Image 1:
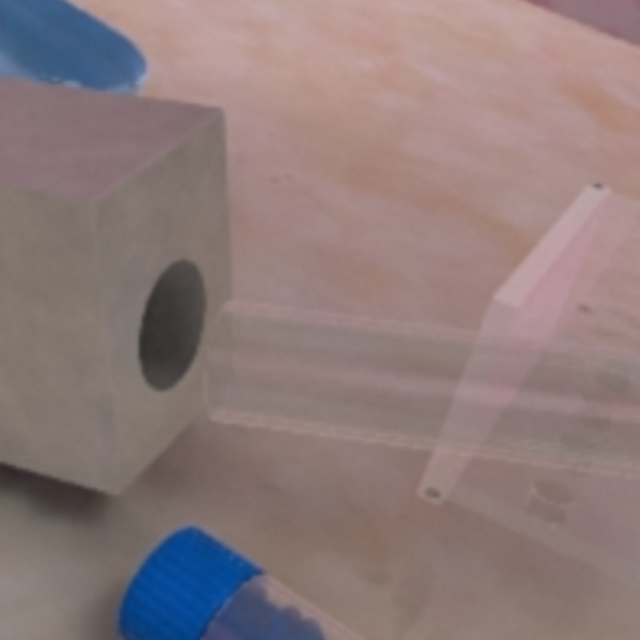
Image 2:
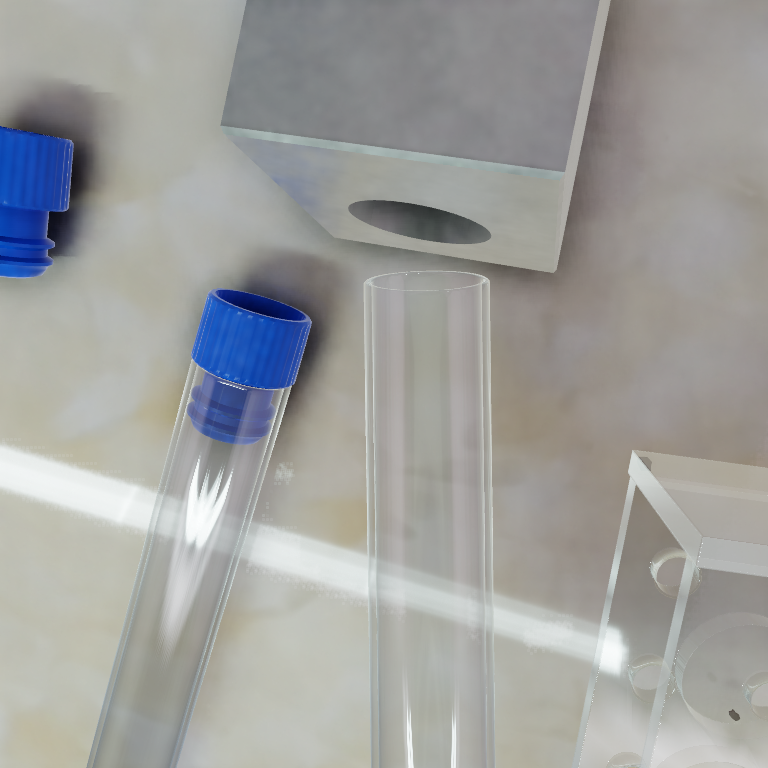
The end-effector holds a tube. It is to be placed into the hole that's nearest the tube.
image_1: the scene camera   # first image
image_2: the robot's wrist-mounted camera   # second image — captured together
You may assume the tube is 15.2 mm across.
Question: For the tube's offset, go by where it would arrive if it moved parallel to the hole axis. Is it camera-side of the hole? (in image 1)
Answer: No.

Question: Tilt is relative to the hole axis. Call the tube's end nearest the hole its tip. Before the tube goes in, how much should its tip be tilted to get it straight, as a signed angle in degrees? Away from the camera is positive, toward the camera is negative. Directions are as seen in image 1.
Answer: +11°

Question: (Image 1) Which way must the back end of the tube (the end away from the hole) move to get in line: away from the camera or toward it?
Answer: Toward it

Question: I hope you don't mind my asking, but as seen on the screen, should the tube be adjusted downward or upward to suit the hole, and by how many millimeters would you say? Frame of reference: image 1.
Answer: Upward, 2.9 mm

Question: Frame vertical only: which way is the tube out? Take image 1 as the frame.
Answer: Toward the bottom

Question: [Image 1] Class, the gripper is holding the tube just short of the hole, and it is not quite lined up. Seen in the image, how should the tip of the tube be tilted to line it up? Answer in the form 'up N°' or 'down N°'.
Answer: up 5°

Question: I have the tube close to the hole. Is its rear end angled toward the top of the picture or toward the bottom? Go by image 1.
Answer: Top
